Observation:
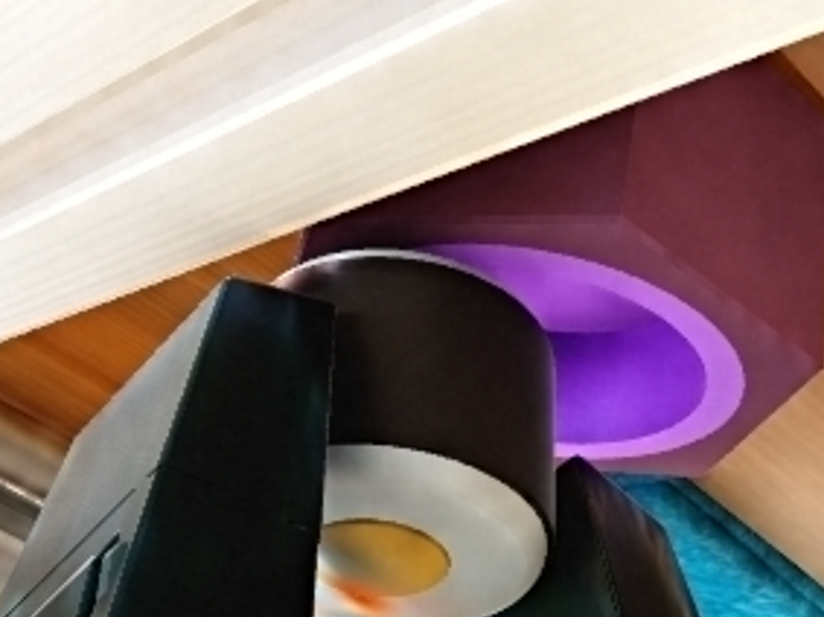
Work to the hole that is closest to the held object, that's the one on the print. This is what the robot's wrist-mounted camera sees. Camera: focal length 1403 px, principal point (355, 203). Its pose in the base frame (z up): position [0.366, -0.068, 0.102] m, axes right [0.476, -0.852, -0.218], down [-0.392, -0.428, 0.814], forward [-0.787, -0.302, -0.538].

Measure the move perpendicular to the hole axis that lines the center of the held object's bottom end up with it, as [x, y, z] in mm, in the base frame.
[0.5, -15.0, 0.0]
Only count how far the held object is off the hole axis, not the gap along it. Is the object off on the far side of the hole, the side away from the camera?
No
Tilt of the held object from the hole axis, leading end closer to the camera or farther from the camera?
farther
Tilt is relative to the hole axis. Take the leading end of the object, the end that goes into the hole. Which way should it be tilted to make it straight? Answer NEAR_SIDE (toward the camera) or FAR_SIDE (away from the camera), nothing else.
NEAR_SIDE
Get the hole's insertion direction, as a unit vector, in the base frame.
[0.00, 0.00, -1.00]
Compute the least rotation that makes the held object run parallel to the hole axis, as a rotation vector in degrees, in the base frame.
[-2, -12, 0]
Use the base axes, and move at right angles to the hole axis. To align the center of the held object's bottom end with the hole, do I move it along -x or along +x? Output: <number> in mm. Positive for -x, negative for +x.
-0.5
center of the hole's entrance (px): (523, 362)
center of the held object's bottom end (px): (394, 341)
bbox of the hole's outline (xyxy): [350, 265, 706, 444]
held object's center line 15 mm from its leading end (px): (382, 467)
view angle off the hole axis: 62.3°
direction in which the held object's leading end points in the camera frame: [0.10, -0.73, 0.68]
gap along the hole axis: 4.1 mm
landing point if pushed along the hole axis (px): (402, 307)
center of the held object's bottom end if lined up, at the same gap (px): (517, 397)
